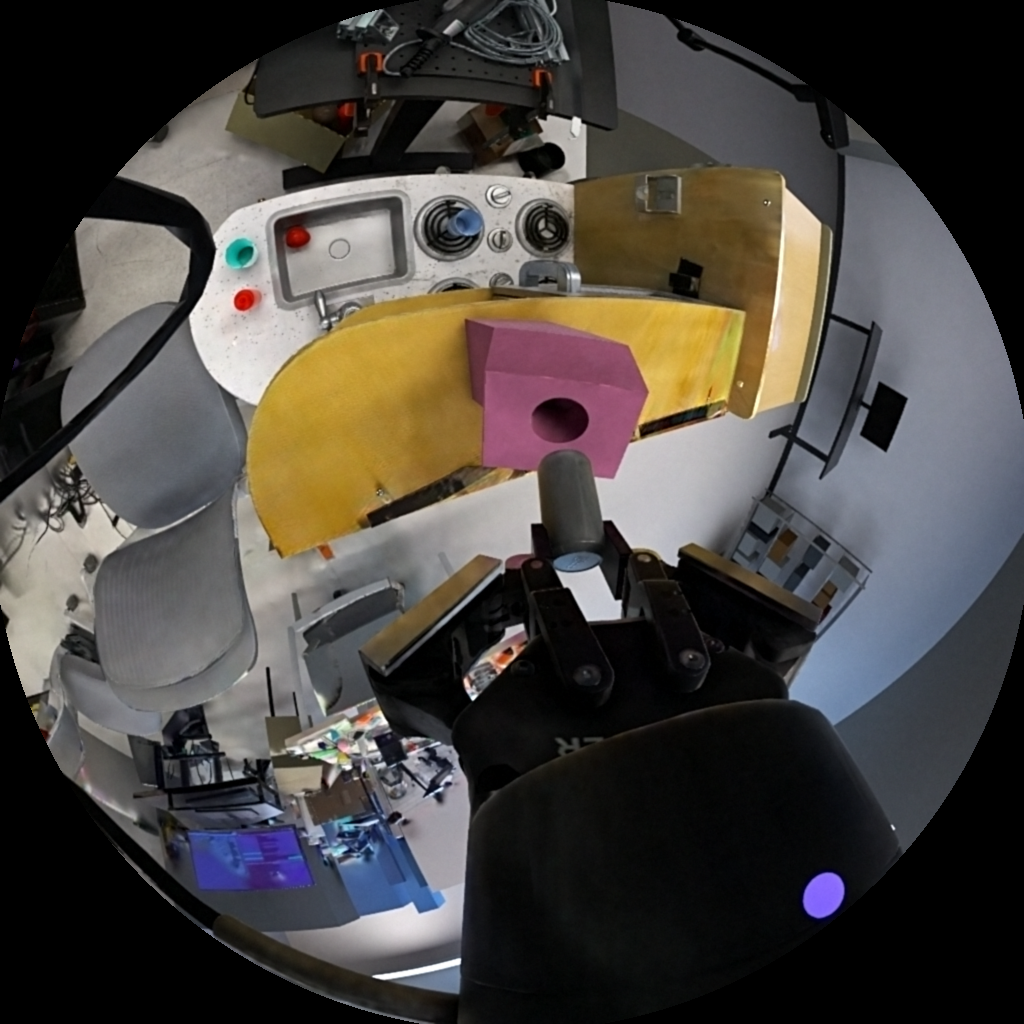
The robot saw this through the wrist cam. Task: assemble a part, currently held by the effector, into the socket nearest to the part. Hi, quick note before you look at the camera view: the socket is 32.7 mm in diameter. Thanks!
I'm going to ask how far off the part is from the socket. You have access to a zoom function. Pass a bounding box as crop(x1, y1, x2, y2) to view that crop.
crop(400, 300, 680, 580)
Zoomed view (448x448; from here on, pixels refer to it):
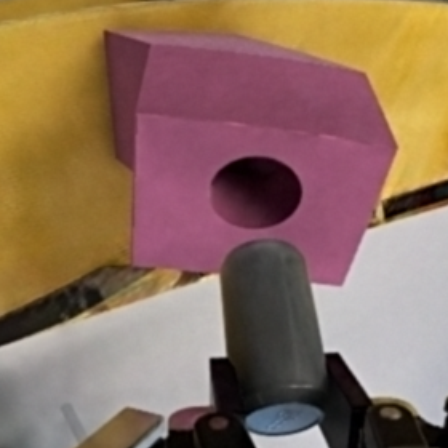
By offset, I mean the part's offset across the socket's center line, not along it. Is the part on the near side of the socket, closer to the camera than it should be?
No
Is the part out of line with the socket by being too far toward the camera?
No
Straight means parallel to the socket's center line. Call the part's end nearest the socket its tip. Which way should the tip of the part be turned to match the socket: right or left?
Right
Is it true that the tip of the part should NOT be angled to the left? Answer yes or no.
yes
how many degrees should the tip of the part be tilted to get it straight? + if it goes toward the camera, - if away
-6°
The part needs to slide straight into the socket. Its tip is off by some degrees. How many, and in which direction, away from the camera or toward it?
6 degrees, toward the camera.
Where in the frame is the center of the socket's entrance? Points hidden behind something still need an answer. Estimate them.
(255, 194)
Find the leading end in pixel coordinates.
(262, 265)
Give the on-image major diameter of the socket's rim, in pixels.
93 px
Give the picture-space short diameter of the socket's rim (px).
72 px
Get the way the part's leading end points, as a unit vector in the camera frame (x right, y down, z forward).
[-0.03, -0.85, 0.52]
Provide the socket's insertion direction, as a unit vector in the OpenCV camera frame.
[0.05, -0.80, 0.60]
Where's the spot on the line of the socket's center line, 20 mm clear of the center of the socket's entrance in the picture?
(258, 232)
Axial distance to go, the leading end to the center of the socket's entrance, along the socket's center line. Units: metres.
0.027 m
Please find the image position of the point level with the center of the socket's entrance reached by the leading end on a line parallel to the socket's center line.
(258, 211)
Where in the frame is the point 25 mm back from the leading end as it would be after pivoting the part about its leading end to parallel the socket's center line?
(265, 326)
